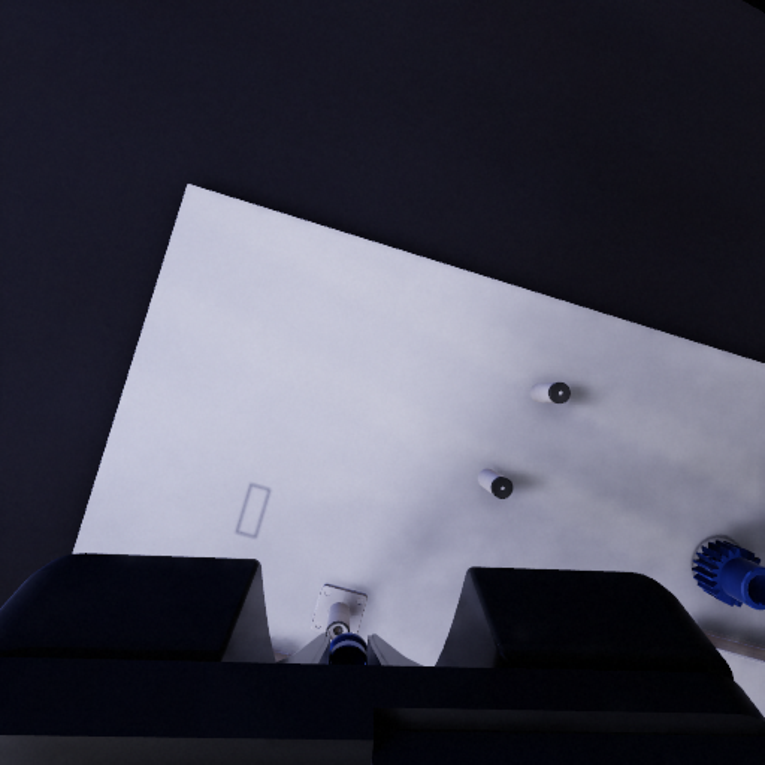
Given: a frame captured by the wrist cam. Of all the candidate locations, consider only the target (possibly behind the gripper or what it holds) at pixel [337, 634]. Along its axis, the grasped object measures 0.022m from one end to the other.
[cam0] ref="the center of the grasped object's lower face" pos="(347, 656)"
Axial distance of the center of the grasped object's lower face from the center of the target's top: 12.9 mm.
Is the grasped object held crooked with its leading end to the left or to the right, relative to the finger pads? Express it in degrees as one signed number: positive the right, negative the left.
0

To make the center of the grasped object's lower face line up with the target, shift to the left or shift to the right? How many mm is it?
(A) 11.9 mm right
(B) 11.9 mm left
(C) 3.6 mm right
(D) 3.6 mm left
D

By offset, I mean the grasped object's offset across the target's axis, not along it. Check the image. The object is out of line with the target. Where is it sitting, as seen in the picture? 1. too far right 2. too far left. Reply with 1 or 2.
1

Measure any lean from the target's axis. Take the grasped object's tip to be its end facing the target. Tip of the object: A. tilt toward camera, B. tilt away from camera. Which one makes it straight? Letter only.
A

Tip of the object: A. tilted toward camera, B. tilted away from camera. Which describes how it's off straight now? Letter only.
B

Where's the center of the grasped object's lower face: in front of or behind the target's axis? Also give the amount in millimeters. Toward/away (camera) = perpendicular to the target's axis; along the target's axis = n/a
Behind, 0.4 mm
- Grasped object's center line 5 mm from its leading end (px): (347, 660)
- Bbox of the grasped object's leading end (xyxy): [325, 632, 369, 681]
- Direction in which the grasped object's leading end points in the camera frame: [-0.07, 0.29, 0.95]
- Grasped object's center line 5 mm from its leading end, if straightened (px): (347, 665)
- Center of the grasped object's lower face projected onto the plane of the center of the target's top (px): (348, 635)
